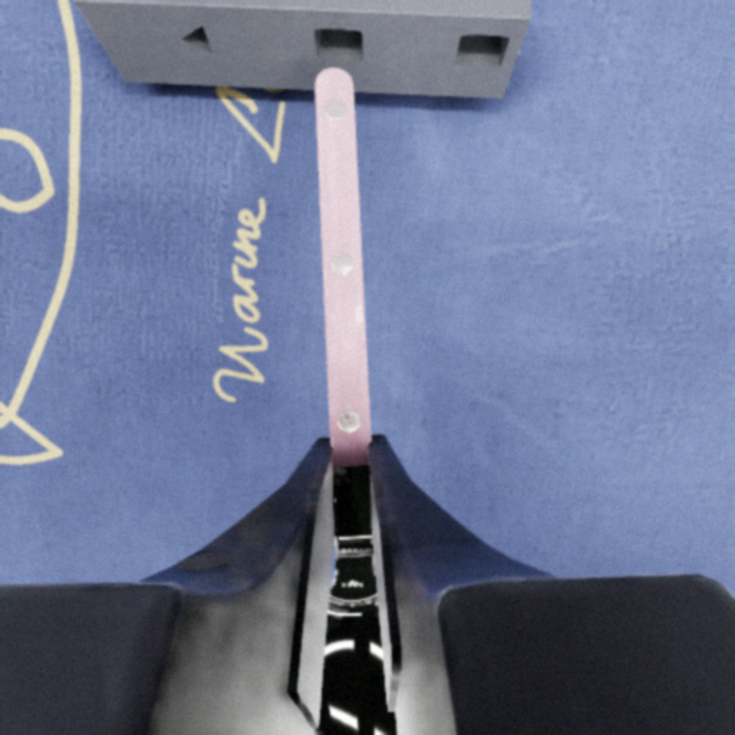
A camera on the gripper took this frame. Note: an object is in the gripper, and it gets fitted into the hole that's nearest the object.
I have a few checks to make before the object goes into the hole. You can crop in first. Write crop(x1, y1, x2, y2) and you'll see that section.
crop(200, 0, 450, 250)
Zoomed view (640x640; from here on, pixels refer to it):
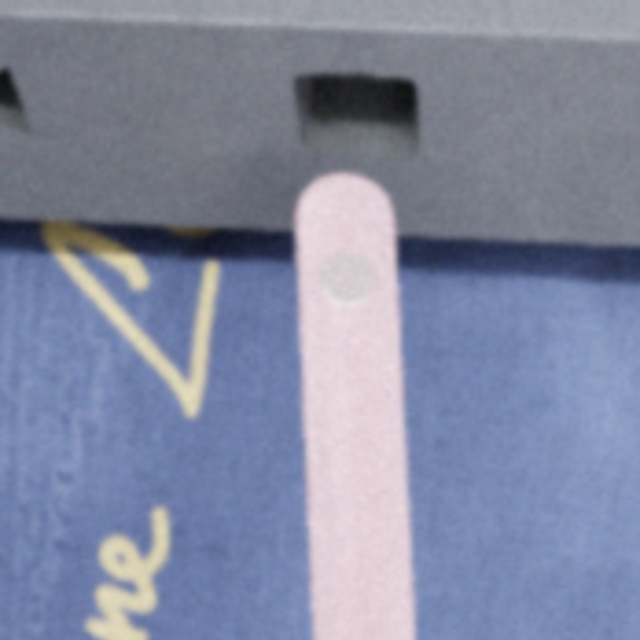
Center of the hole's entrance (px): (357, 116)
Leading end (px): (342, 192)
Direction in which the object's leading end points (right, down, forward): [-0.05, -1.00, 0.06]
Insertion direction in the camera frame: [0.06, -0.98, 0.21]
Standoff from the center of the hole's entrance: 19 mm
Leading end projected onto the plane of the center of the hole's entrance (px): (355, 56)
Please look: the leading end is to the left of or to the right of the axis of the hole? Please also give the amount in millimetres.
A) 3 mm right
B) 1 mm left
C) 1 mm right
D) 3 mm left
B
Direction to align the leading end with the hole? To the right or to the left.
Right
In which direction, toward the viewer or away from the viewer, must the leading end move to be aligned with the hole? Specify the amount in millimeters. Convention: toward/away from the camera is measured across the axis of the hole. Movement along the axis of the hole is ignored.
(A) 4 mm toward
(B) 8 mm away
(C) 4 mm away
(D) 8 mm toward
B
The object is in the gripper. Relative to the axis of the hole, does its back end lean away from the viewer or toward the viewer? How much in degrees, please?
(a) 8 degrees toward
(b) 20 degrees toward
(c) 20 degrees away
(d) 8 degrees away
d
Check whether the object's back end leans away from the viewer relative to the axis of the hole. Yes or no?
Yes
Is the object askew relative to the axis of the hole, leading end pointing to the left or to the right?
Left
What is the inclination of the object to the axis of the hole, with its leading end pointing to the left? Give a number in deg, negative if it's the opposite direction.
7
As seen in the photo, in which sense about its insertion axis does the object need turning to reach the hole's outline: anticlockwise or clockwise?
anticlockwise
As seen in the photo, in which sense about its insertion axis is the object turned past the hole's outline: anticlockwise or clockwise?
clockwise
